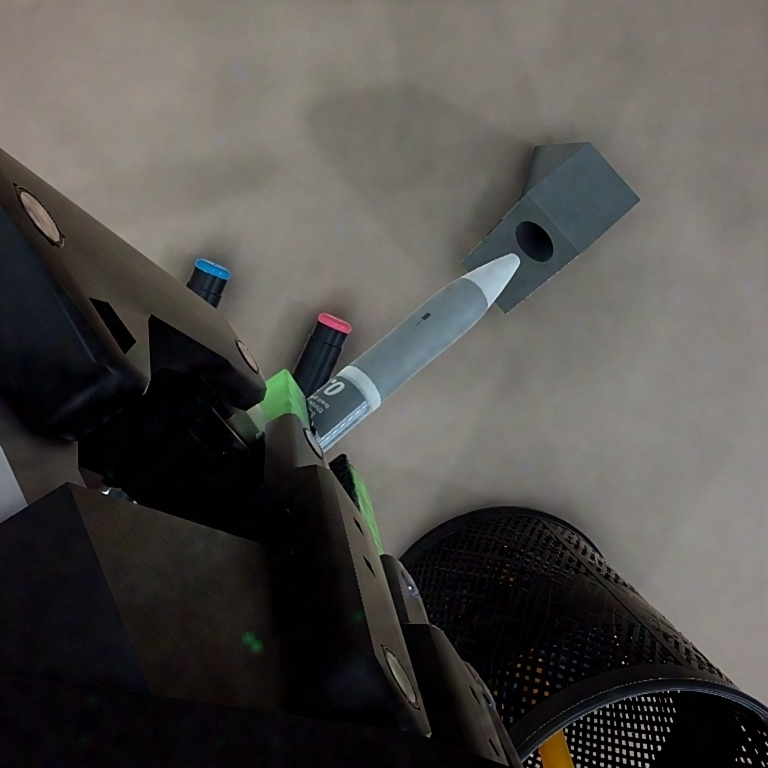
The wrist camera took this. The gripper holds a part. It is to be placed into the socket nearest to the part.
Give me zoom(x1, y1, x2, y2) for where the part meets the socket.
zoom(390, 170, 620, 400)
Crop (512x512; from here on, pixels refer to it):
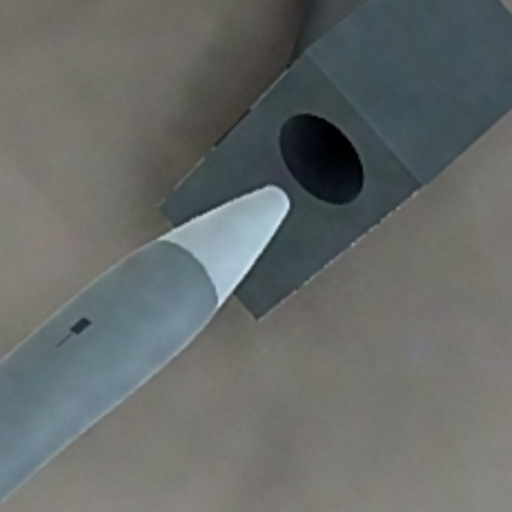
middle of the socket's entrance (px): [320, 159]
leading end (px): [277, 198]
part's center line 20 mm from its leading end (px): [152, 303]
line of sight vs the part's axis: 53.6°
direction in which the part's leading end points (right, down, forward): [0.69, -0.59, 0.42]
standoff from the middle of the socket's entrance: 9.9 mm
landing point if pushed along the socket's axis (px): [335, 149]
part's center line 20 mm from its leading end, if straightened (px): [153, 304]
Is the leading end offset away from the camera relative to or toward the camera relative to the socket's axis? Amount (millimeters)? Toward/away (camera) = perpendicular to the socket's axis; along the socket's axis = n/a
3.0 mm toward
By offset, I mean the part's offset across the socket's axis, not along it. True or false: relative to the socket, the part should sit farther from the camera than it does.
True
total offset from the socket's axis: 3.0 mm
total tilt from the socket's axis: 0.6°
